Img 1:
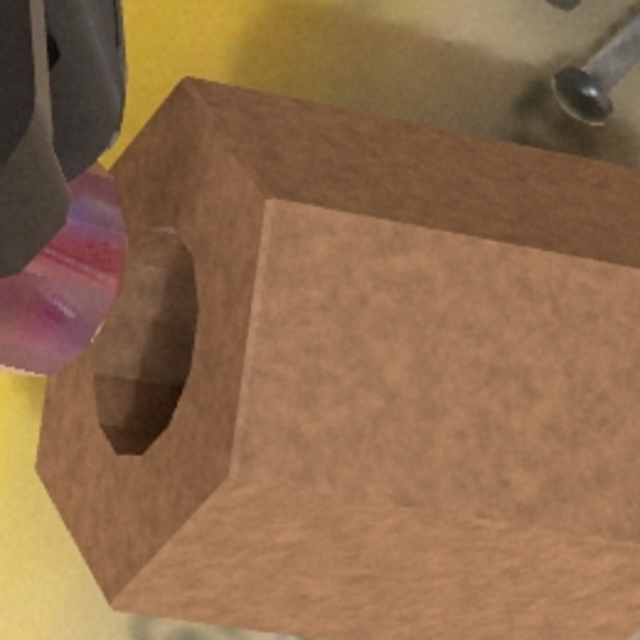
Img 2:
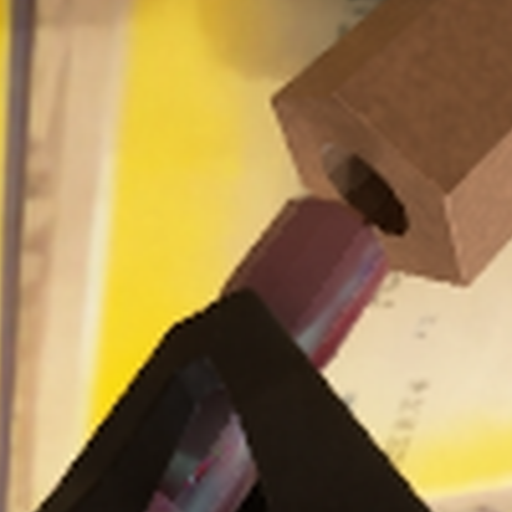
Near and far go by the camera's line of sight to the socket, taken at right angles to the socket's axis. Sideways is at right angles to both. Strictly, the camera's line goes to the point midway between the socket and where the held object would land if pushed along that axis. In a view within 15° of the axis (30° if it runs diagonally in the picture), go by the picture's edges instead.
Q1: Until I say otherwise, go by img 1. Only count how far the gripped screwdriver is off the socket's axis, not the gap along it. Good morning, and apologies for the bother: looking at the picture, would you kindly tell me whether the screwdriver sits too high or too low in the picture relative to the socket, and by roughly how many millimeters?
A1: Too high, by 5.2 mm

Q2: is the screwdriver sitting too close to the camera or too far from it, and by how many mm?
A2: too close to the camera, 5.7 mm

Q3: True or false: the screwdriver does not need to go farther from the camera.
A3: False

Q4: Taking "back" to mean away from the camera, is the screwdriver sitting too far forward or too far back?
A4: too far forward

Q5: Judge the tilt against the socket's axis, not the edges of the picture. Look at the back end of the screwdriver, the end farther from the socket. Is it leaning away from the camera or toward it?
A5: Toward it

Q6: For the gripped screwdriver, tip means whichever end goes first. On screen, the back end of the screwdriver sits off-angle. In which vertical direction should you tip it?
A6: Down
